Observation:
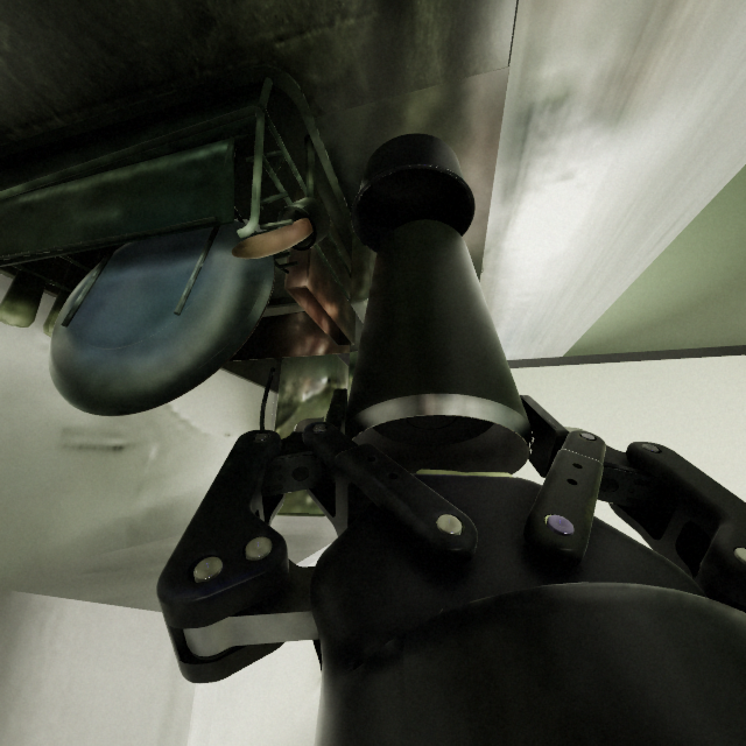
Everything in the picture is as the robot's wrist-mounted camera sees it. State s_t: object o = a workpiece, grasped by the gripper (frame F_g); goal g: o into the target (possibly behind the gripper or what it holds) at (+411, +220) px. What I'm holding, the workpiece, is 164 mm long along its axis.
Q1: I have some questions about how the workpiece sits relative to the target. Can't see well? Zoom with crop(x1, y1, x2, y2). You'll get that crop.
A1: crop(120, 130, 580, 590)
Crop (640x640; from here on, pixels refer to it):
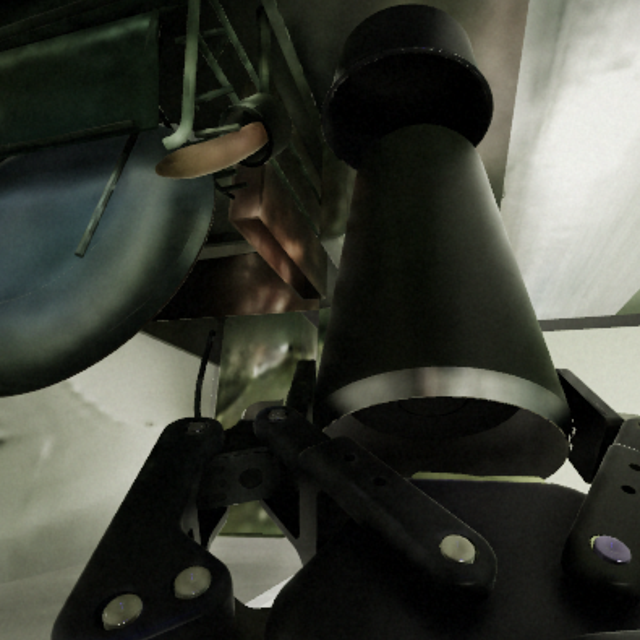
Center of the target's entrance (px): (405, 126)
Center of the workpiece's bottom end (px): (418, 188)
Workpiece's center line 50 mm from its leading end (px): (422, 245)
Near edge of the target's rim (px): (401, 52)
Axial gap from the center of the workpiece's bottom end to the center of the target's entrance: 0.0180 m
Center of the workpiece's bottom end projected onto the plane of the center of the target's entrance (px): (417, 161)

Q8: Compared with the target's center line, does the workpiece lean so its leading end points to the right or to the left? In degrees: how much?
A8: Left, 1°

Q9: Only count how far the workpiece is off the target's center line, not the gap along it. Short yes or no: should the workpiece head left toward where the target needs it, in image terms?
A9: Yes

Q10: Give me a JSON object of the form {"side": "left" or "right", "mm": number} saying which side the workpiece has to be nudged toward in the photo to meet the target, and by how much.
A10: {"side": "left", "mm": 5.9}

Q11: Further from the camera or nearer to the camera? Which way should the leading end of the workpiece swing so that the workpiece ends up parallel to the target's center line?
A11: Nearer

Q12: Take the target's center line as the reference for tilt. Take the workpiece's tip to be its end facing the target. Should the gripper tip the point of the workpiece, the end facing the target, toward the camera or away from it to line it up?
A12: Toward the camera

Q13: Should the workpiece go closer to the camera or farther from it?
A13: Closer
